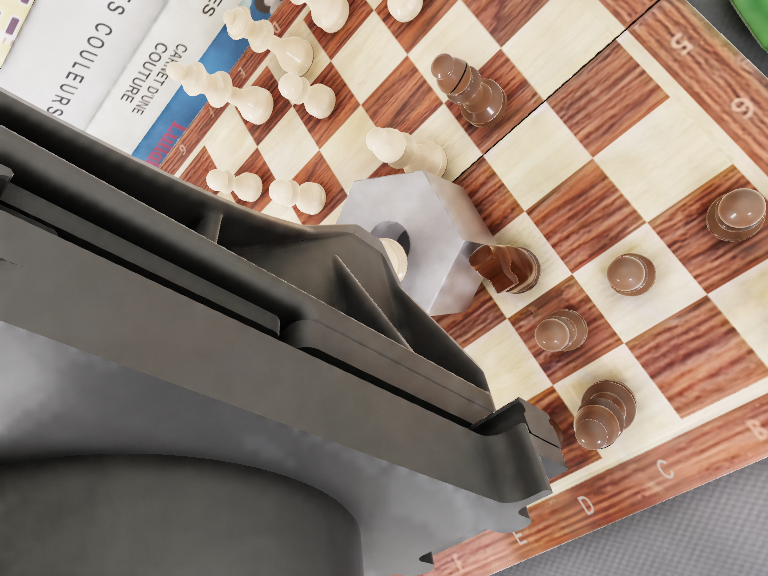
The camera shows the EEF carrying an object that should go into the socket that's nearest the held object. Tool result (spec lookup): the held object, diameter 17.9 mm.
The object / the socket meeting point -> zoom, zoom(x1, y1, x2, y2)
zoom(320, 210, 460, 350)
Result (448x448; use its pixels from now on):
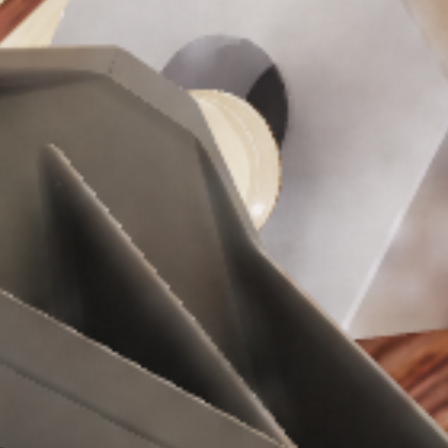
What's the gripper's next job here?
Tilt the object's rear end 4° up in the image and 2° away from the camera, pivoting on its leading end. Shift the object 6 mm up in the image and 3 mm away from the camera. Then slide it straight in.
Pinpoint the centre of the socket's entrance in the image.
x=217, y=114
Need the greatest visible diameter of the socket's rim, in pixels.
162 px
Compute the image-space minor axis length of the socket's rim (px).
138 px
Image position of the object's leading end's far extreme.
x=141, y=163
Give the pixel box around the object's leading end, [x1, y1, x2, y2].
[141, 90, 282, 251]
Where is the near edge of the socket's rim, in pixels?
x=287, y=120
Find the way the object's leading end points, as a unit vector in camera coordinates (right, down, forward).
[0.48, -0.08, 0.87]
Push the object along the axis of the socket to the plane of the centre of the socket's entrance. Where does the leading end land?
x=237, y=172
